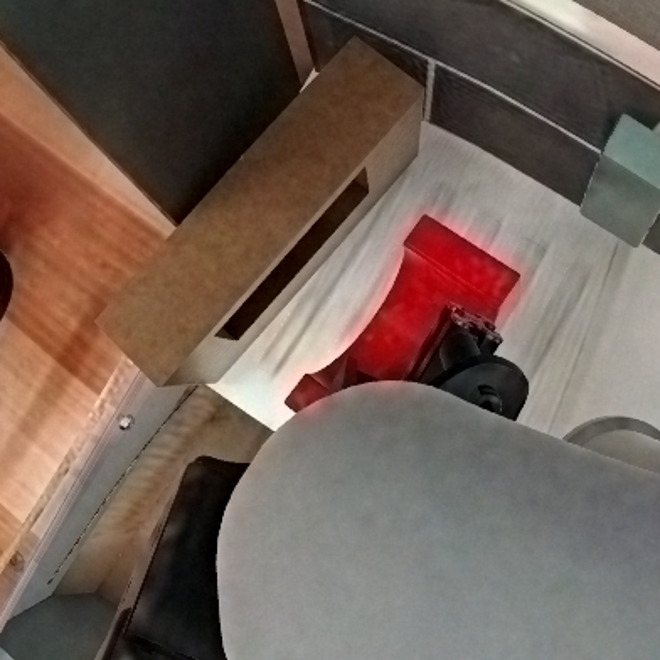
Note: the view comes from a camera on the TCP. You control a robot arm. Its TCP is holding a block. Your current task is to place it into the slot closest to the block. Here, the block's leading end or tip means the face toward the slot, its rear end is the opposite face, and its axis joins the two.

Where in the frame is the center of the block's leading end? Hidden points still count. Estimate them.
(365,318)

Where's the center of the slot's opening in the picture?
(297,259)

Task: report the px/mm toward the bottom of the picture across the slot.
3.5

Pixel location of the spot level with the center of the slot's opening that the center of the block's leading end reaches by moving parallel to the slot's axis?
(294,256)

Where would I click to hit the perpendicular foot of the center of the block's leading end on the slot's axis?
(366,319)

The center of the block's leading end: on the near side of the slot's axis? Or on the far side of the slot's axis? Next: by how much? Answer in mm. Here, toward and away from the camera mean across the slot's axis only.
Can't tell exactly from this view: probably between 14.0 mm to the near side and 4.0 mm to the near side. I'd look again from closer, or from another side.

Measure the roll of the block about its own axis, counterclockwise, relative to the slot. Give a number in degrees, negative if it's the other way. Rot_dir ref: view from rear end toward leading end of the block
1

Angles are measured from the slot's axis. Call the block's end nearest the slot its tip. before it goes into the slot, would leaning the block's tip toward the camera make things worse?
no

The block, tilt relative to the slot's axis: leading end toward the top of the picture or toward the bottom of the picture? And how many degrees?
down, 5°

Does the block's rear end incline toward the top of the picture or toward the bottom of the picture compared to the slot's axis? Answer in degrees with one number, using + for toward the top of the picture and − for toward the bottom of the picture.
5
